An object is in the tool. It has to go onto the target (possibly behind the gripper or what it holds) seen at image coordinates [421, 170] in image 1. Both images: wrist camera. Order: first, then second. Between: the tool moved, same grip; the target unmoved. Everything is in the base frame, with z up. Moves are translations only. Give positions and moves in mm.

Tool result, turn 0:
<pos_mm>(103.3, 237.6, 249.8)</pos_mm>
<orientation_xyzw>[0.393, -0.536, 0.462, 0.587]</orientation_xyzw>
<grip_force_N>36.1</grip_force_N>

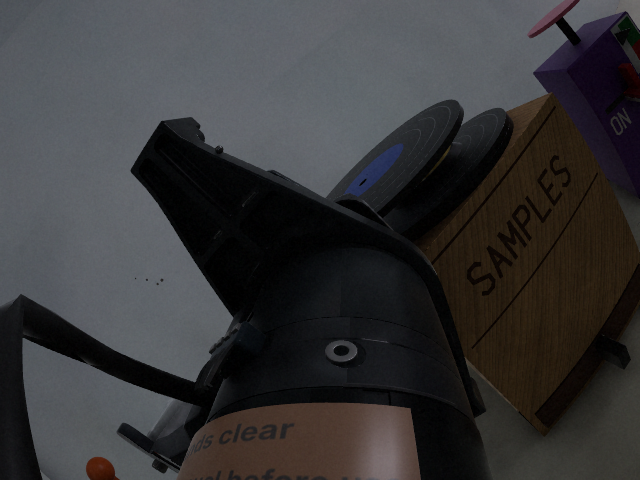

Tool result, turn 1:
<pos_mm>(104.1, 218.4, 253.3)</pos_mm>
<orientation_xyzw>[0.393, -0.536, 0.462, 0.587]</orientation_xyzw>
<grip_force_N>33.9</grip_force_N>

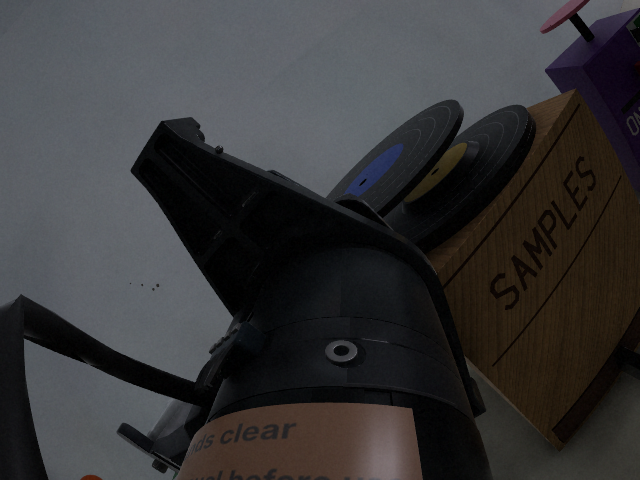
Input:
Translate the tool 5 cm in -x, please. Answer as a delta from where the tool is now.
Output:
(-50.0, 0.0, 0.0)
